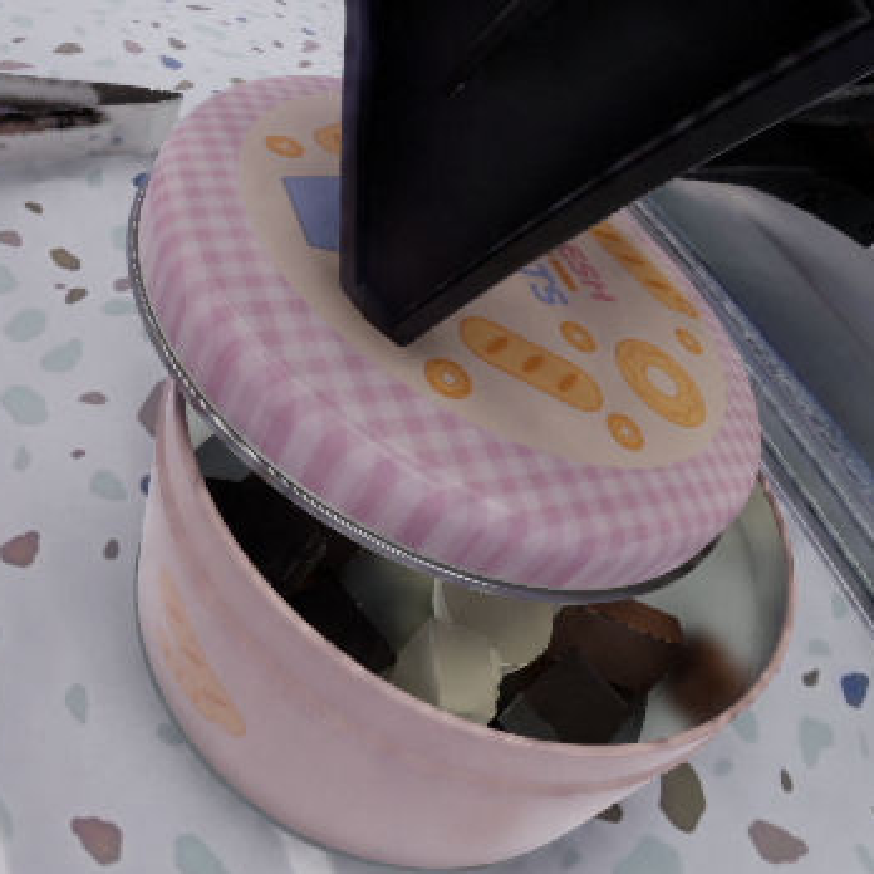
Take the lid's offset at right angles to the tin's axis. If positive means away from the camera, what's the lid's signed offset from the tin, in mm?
+16.4 mm

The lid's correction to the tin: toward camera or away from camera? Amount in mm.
Toward camera, 16.4 mm.

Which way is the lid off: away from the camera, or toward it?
away

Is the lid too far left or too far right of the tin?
left

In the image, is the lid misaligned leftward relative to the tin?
Yes

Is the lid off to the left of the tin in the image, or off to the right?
It's off to the left.

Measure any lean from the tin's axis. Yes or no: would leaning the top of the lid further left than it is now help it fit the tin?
yes

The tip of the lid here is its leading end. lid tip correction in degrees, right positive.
4.5

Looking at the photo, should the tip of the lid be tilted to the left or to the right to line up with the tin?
To the right.
